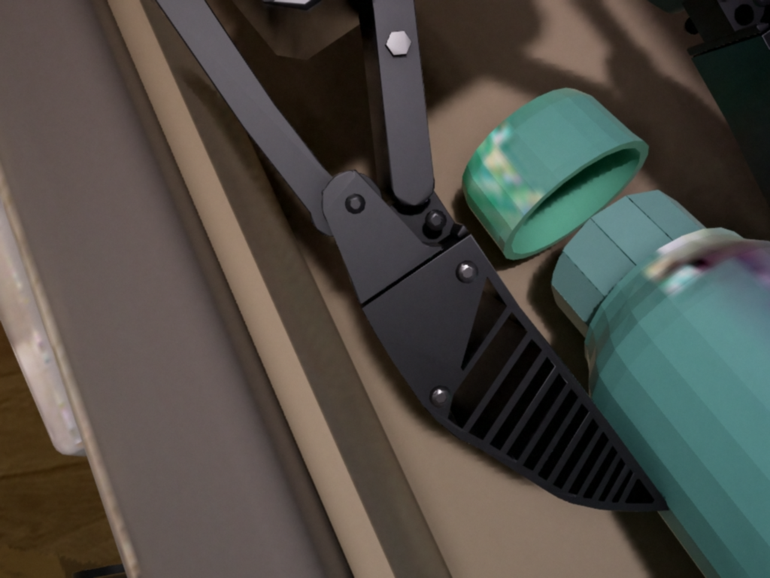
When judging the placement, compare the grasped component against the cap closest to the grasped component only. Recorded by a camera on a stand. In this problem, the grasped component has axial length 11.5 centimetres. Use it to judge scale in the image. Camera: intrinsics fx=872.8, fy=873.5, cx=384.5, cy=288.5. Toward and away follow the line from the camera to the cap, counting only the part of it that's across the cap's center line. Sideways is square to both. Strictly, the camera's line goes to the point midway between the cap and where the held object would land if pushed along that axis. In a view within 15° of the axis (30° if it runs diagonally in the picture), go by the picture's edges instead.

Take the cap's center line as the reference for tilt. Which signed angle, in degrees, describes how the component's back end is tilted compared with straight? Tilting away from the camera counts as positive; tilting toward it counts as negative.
-19°
